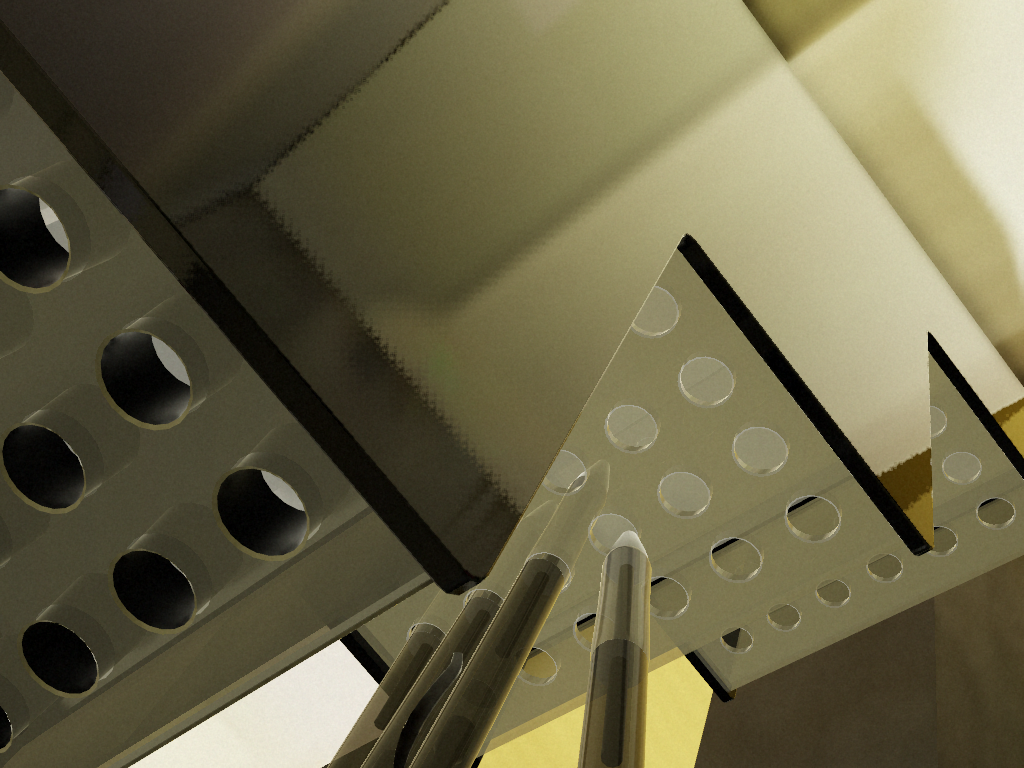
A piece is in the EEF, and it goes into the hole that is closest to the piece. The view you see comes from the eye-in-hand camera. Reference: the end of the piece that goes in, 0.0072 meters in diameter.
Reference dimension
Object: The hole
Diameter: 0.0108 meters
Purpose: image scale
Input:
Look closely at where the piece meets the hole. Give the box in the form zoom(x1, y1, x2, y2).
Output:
zoom(530, 490, 680, 640)
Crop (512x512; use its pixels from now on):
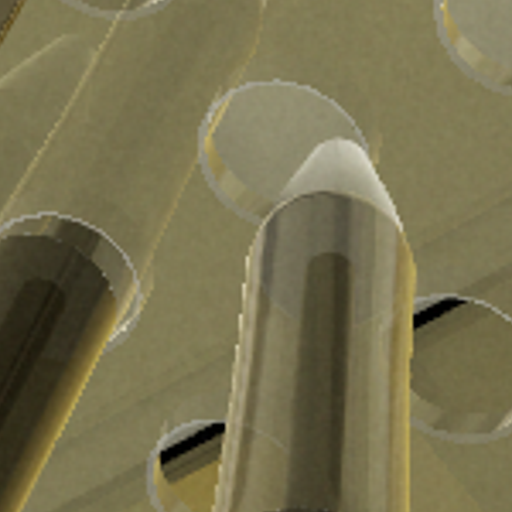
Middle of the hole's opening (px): (283,156)
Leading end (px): (339,157)
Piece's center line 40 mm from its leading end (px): (315,456)
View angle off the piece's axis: 25°
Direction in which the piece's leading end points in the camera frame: [0.13, -0.31, 0.94]
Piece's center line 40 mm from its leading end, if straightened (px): (192,501)
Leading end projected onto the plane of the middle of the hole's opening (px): (346,140)
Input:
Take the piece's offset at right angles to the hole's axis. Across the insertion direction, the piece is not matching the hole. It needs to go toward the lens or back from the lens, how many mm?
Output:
Back from the lens, 3.2 mm.
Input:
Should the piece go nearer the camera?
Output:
No
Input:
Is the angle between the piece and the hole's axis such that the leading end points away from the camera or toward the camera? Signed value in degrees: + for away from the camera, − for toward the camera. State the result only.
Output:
9
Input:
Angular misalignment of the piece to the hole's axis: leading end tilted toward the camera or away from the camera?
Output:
Away
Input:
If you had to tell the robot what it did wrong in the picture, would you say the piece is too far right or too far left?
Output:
I'd say it's too far right.
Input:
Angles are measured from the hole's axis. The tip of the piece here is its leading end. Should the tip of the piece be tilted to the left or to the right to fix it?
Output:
The tip should be tilted to the right.
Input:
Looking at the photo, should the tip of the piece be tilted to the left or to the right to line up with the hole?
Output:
To the right.
